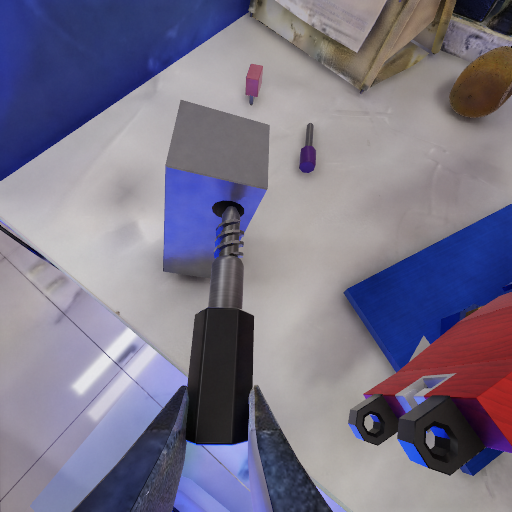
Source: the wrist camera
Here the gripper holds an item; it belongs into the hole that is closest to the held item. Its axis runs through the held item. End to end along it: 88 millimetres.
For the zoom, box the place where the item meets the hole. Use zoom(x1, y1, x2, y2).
zoom(140, 150, 300, 310)
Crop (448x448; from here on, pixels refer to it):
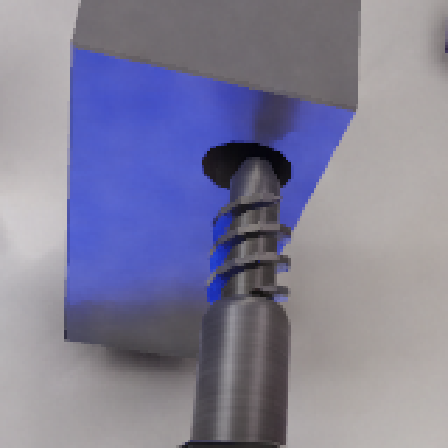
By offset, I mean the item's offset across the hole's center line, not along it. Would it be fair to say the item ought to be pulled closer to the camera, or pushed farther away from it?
pushed
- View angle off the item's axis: 56 deg
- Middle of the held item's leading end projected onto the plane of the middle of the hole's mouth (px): [258, 147]
